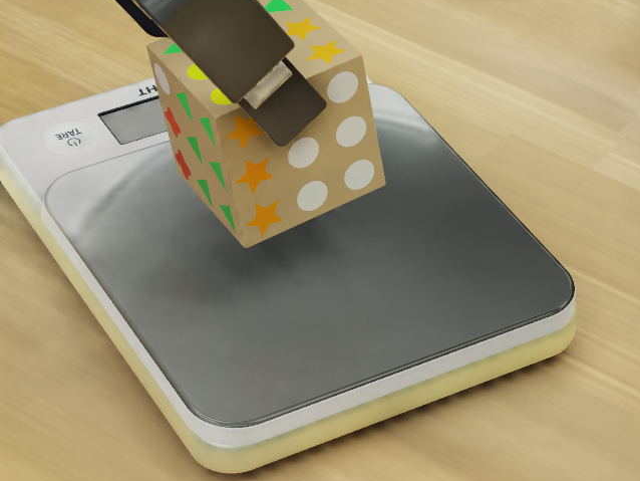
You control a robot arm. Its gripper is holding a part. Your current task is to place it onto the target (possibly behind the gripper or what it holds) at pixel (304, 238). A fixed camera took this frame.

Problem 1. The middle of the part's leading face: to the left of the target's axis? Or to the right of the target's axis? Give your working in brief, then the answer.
Leading end at (280, 179), target at (304, 238)
Gap along the axis ≈ 27.0 mm
Pushed straight on, it lands at (280, 238)
Its miss has a component of 24.3 px to the left
Scale that way ≈ 2.79 px/mm
Offset = 24.3 / 2.79 = 8.7 mm
Final answer: Left
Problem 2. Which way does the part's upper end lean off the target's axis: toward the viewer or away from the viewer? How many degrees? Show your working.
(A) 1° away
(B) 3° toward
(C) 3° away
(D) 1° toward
If it were straight, the part would be seen about 51° from end-on
It's seen about 54° from end-on
Its upper end leans 54 - 51 = 3° away from the viewer, so its leading end points toward the viewer
Final answer: C
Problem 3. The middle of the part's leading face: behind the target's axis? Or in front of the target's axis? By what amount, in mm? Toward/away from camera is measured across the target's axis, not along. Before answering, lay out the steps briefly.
Leading end at (280, 179), target at (304, 238)
Gap along the axis ≈ 27.0 mm
Pushed straight on, it lands at (280, 238)
Its miss has a component of 0.5 px away from the viewer
Scale that way ≈ 1.79 px/mm
Offset = 0.5 / 1.79 = 0.3 mm
Final answer: 0.3 mm behind
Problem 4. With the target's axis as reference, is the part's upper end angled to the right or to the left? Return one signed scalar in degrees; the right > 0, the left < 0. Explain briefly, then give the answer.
Leading end at (280, 179)
10 mm back along its center line: (275, 156)
If it were straight, that would be at (280, 156)
The difference has a component of 4.9 px to the left
At about 2.87 px/mm, that's 4.9 / 2.87 = 1.7 mm
Its upper end leans asin(1.7 / 10) = 10° that way, so its leading end points to the right
Final answer: -10
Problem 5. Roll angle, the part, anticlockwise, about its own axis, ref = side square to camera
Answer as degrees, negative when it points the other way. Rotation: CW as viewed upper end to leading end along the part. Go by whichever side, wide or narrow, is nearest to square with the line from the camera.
20
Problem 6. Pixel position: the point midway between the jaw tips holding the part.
(265, 82)
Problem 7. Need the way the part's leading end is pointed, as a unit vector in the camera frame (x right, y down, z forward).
[0.14, 0.79, 0.60]
